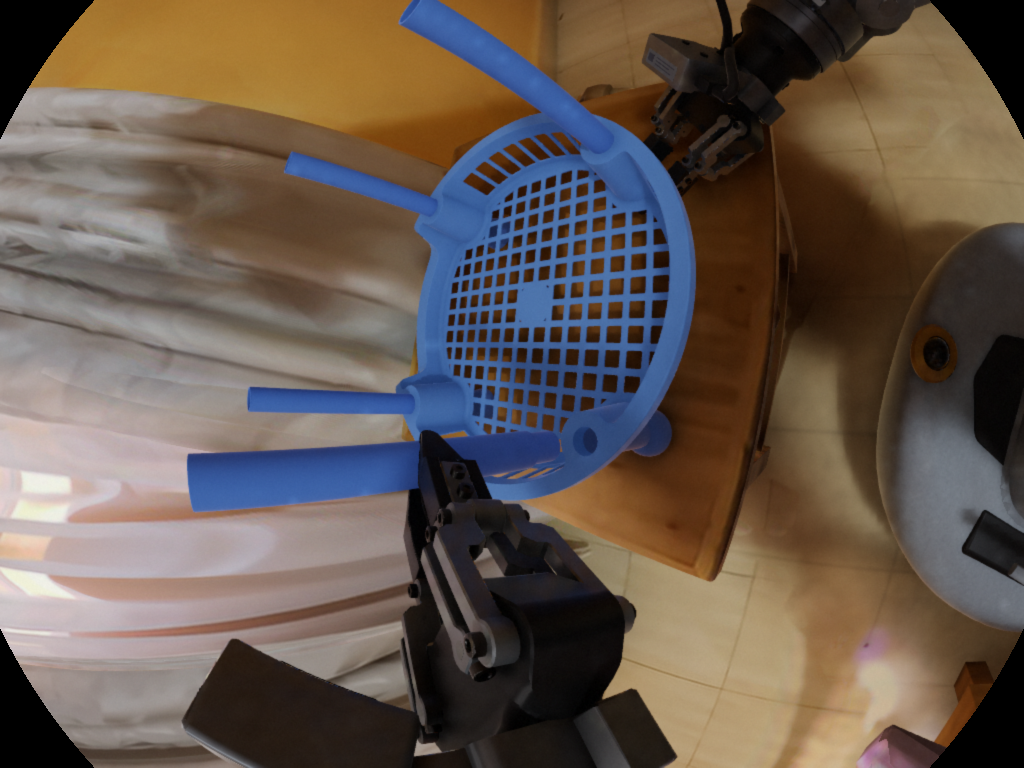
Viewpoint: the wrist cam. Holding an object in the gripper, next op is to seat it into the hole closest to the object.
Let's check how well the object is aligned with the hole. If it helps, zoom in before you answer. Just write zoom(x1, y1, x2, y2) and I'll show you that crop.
zoom(430, 360, 610, 540)
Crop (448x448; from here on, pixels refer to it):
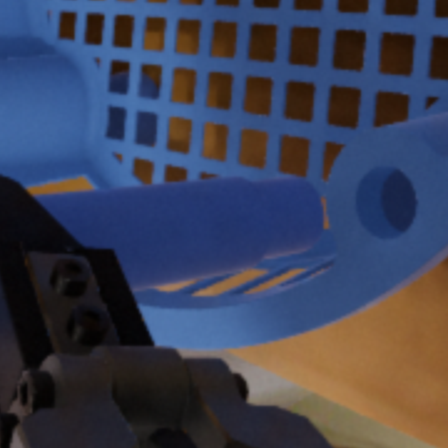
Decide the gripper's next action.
Tilt the object's rear end 4 degrees closer to the camera, pivoting on its leading end. Shift the object 5 mm closer to the camera. Then guide it straight in.
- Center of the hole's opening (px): (385, 202)
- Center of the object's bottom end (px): (298, 213)
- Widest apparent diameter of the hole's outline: 73 px
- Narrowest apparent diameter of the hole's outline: 60 px
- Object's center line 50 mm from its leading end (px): (130, 238)
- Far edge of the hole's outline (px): (355, 206)
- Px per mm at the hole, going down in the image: 3.9
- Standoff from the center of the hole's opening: 29 mm
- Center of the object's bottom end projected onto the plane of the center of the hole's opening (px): (369, 205)
